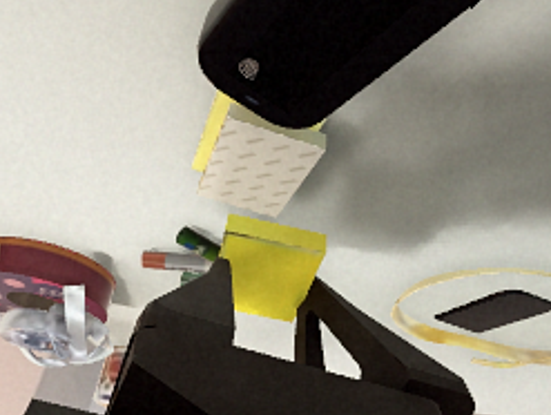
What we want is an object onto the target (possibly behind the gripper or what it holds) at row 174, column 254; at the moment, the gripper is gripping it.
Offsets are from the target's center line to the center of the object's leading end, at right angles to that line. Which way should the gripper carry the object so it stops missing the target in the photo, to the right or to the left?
It should carry it to the left.
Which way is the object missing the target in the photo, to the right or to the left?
It's missing it to the right.
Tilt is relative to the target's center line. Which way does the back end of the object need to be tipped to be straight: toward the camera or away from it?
The back end needs to be tipped away from the camera.
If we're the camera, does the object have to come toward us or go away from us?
toward us
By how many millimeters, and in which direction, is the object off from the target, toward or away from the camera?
21.1 mm away from the camera
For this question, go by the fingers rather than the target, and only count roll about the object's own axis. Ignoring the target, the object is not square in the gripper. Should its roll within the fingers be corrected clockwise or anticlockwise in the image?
Clockwise
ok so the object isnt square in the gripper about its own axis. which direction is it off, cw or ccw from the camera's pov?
ccw
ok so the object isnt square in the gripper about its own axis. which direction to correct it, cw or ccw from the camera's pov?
cw
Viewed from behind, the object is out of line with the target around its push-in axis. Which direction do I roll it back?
Clockwise
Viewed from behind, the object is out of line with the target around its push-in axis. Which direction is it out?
Counterclockwise
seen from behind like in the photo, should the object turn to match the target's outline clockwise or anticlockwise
clockwise
